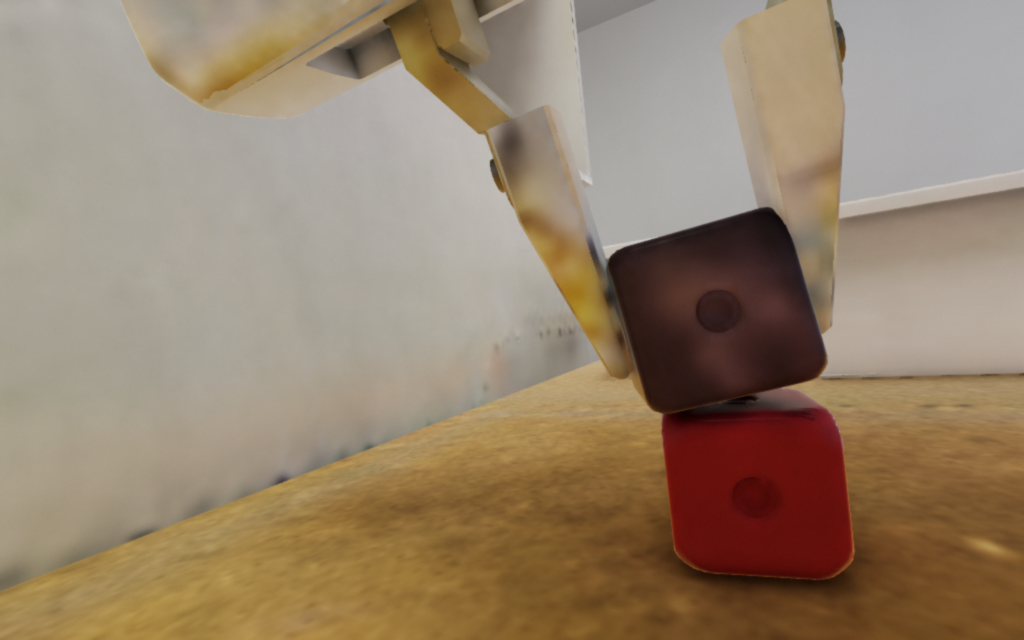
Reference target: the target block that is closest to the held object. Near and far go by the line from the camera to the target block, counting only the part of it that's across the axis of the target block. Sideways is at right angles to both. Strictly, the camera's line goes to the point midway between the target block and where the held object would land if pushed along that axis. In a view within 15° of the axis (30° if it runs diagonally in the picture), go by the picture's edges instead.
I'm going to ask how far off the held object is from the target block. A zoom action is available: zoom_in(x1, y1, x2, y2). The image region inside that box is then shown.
zoom_in(600, 190, 930, 520)
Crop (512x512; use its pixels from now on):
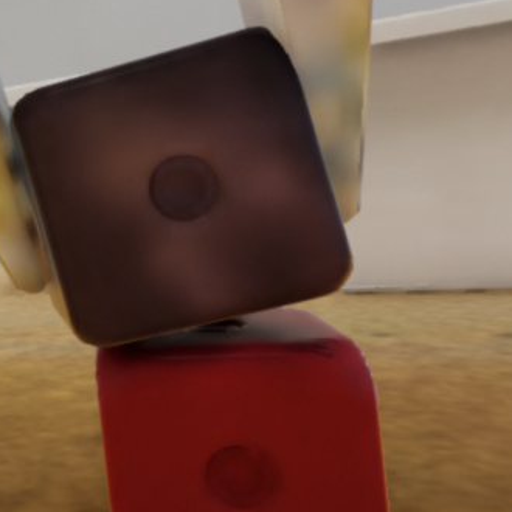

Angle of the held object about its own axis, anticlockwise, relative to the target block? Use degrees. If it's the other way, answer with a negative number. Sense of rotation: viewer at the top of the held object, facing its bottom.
10

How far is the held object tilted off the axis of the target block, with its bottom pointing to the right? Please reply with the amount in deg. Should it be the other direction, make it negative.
9

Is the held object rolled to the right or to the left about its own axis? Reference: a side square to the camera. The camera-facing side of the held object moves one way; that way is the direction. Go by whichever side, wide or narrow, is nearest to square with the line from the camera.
Right

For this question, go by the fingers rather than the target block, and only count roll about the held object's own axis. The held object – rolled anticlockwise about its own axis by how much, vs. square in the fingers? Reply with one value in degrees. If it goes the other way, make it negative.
10

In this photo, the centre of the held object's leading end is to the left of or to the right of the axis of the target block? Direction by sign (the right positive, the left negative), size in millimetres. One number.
-3.2

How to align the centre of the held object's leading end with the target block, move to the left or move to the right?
Right
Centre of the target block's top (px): (210, 325)
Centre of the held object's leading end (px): (185, 306)
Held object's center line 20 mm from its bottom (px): (148, 177)
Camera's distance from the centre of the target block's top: 12.3 cm
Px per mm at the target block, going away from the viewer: 1.3
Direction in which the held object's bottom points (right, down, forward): [0.26, 0.97, -0.05]
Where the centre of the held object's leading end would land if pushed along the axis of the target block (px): (187, 326)
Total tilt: 9 degrees
